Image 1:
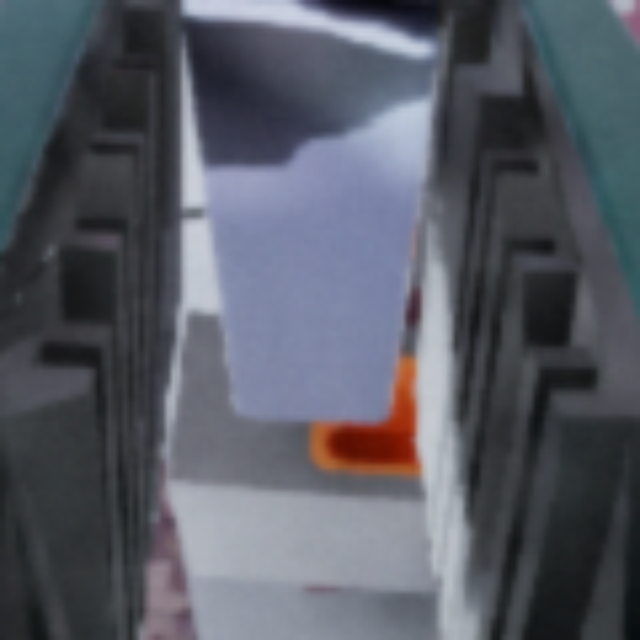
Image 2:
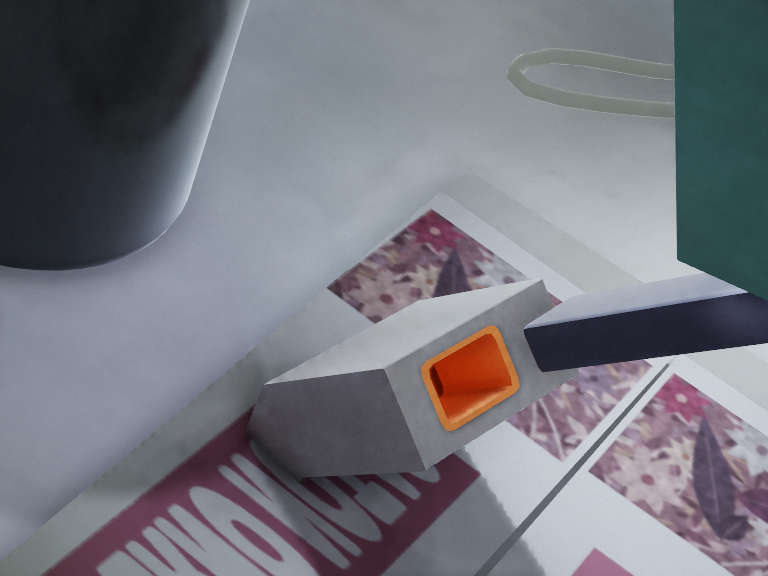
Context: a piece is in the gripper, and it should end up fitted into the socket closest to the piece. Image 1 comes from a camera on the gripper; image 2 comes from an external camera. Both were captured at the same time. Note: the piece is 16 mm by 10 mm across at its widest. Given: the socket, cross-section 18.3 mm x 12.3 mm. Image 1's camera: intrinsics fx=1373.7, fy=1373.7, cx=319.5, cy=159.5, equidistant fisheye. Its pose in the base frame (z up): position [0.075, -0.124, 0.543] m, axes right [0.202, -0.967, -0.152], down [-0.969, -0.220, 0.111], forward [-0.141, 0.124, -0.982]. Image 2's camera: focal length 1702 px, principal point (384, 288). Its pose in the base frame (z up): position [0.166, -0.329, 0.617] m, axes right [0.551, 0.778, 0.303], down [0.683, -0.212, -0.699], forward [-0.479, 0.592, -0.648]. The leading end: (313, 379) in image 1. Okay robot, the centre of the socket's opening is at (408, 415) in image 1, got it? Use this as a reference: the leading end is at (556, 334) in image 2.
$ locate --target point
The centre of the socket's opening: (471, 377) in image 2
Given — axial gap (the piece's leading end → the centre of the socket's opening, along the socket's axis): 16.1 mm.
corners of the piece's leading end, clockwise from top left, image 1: (240, 331), (392, 338), (390, 428), (233, 420)
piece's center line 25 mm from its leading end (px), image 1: (314, 272)
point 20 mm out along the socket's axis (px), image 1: (423, 346)
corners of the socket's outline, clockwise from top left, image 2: (426, 368), (491, 330), (514, 386), (450, 425)
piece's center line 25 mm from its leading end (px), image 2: (647, 320)
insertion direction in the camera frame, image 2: [-0.57, 0.12, 0.81]
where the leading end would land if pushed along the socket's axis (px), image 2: (503, 341)
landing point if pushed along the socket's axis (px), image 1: (312, 432)
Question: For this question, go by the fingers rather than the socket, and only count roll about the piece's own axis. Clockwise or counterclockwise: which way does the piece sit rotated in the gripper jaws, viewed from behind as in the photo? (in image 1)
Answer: Clockwise
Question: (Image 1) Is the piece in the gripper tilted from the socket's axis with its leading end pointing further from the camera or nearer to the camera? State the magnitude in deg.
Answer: 0°
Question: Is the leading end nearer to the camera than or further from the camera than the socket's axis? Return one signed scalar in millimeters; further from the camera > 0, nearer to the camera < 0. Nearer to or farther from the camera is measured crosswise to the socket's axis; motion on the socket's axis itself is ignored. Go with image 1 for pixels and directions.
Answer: -3.5
